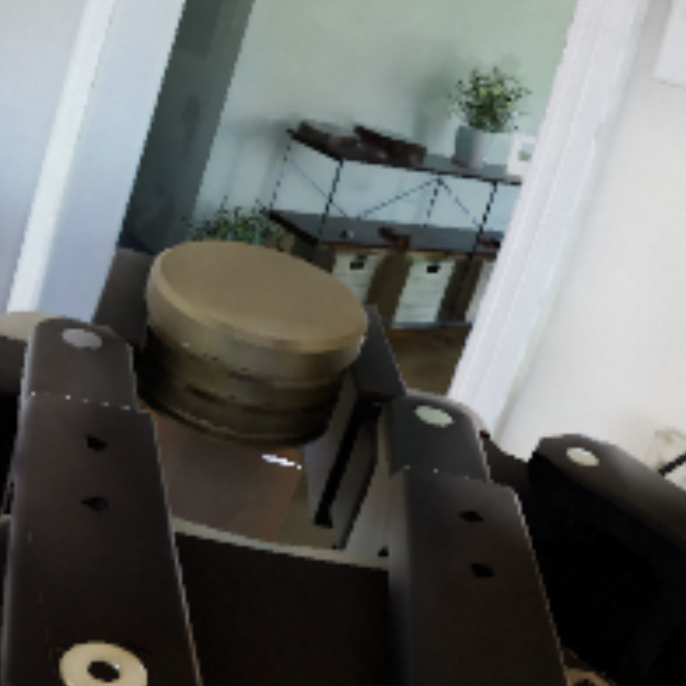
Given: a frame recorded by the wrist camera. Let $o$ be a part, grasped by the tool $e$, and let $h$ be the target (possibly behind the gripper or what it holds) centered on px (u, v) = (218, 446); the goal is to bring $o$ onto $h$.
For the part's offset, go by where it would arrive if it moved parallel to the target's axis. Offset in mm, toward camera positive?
-4 mm
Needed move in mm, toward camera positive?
4 mm
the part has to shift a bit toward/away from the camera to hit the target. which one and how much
toward, 4 mm
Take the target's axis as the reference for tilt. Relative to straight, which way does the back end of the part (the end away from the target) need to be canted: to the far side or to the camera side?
Far side
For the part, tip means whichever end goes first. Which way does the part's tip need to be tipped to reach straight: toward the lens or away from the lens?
Toward the lens, by 6.4°.
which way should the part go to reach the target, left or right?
right
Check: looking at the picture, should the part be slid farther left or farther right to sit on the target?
Farther right
